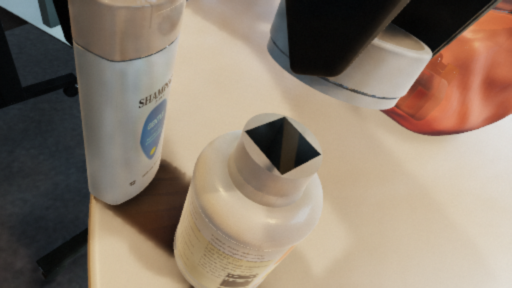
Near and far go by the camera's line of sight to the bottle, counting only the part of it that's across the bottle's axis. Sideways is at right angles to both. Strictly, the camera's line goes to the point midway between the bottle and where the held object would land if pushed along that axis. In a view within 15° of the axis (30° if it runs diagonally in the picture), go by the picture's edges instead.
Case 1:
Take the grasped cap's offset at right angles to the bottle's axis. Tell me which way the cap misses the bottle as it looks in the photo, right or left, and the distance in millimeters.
Right, 1 millimeter

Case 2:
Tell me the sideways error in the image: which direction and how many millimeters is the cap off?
Right, 1 mm

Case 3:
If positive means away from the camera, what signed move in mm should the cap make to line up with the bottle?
+3 mm

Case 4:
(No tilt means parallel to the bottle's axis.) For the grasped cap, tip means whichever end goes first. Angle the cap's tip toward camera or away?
away

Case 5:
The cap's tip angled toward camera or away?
toward
